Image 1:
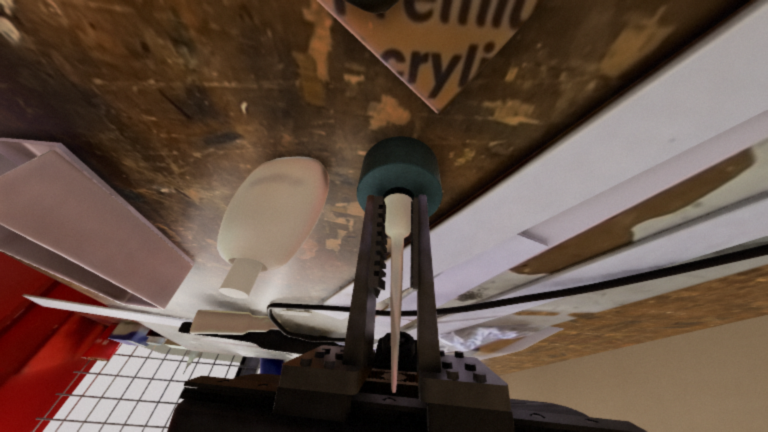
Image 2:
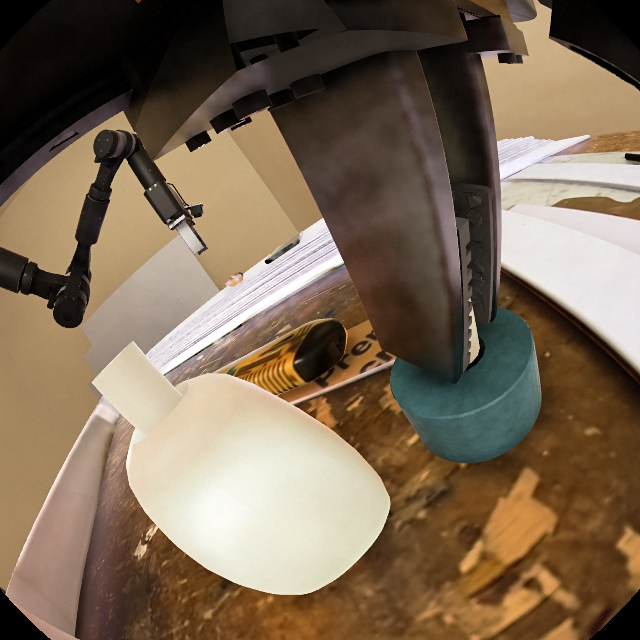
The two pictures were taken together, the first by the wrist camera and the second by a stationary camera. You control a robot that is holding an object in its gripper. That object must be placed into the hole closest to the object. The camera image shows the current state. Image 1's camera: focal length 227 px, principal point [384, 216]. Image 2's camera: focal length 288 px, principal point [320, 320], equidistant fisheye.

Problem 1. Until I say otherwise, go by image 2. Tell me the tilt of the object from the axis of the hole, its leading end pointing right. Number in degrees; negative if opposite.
-9

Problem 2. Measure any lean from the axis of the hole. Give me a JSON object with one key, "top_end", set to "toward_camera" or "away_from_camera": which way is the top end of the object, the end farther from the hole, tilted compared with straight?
{"top_end": "toward_camera"}
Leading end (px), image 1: [398, 201]
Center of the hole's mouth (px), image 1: [398, 199]
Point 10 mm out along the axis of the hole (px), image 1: [398, 213]
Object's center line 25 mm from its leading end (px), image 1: [397, 247]
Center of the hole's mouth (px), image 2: [457, 353]
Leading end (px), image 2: [454, 348]
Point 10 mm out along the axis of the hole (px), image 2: [446, 325]
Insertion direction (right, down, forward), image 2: [0.54, 0.77, 0.34]
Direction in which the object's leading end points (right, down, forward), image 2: [0.42, 0.73, 0.53]
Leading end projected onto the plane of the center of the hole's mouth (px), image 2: [456, 353]
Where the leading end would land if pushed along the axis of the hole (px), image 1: [398, 198]
